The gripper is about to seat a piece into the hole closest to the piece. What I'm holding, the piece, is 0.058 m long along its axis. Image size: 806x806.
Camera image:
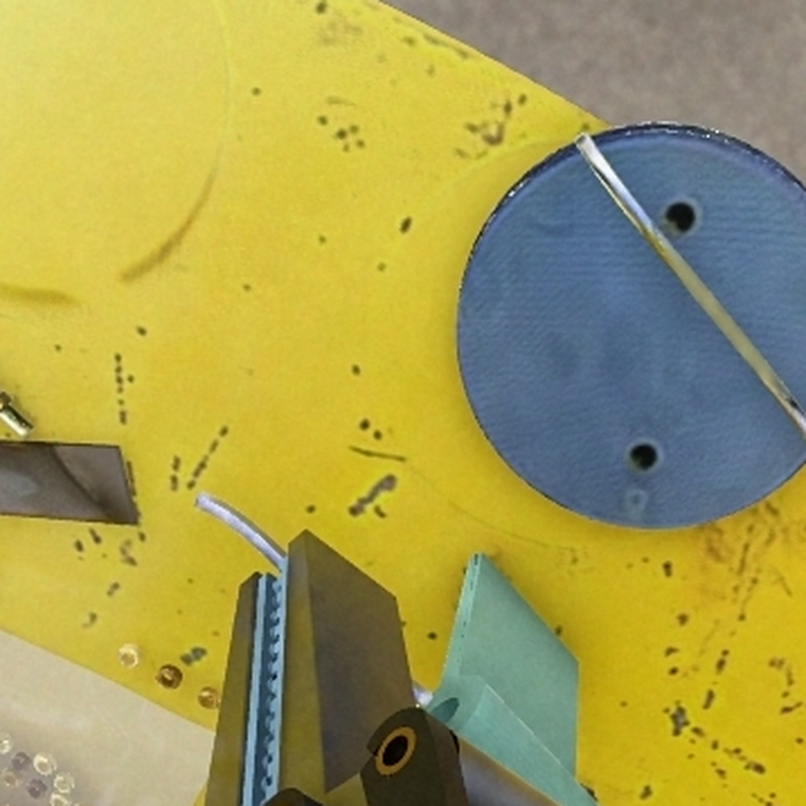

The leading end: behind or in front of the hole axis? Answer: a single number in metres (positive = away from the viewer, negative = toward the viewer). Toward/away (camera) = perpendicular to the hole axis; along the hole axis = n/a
0.0015
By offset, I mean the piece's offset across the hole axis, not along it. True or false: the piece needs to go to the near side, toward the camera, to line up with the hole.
True
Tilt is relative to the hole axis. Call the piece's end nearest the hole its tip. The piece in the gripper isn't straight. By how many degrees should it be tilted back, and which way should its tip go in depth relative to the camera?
7°, tip away from the camera
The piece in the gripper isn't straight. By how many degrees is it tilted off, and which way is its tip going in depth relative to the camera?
7°, tip toward the camera
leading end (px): [428, 702]
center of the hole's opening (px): [439, 715]
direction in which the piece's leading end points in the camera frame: [0.72, 0.69, 0.08]
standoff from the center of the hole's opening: 0.0028 m
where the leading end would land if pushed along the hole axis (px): [438, 712]
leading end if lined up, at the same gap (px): [430, 705]
